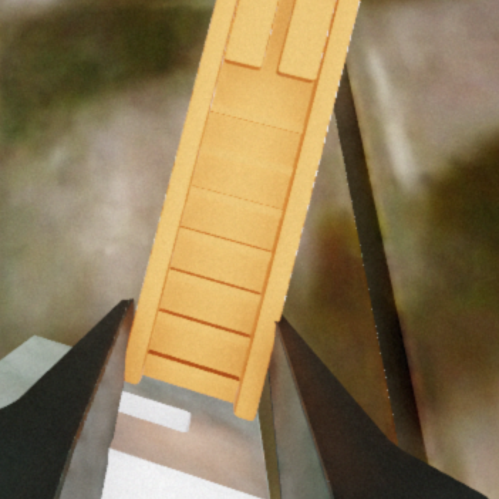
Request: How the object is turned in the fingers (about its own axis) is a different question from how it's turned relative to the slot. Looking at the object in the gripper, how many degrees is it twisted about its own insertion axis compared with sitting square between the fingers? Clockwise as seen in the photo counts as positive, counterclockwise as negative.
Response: 2°
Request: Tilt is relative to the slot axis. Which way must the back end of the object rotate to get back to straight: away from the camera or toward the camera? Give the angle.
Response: Away from the camera, 4°
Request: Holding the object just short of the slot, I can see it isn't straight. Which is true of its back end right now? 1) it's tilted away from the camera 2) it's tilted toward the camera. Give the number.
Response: 2
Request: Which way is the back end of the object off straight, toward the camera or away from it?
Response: Toward the camera, by 4°.
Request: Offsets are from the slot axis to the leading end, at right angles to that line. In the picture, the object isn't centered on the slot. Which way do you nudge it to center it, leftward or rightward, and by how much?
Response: Leftward, 8.4 mm
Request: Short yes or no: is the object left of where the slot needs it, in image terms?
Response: No
